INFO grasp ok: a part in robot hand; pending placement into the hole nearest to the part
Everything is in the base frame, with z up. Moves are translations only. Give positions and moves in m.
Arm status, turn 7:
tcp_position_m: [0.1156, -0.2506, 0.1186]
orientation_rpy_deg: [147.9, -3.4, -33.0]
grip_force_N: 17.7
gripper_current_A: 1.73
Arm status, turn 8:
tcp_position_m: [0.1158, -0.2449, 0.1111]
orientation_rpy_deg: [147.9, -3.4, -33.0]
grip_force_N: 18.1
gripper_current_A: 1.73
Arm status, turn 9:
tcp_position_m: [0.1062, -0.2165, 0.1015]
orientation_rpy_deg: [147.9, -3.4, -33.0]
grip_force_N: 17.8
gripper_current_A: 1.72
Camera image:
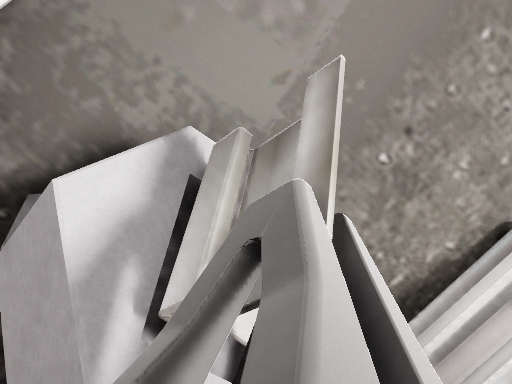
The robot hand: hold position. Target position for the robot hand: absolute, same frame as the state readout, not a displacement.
[0.1062, -0.2165, 0.1015]
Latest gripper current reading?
1.72 A
